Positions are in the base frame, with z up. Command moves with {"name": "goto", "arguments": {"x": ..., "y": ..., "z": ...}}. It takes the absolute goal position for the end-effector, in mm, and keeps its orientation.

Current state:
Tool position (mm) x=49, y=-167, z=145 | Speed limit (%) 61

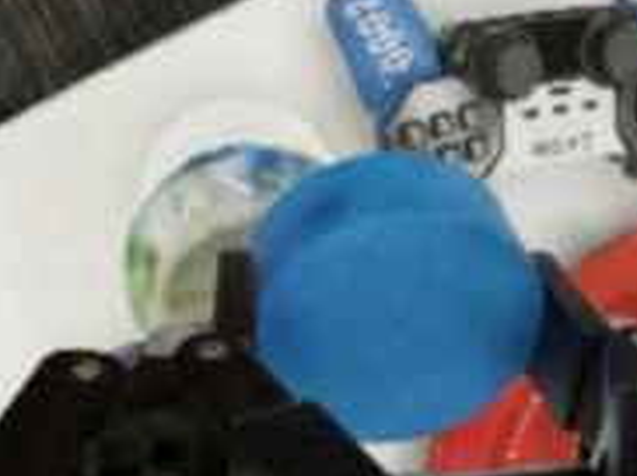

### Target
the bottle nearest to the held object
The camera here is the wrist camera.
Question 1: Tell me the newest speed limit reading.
61%
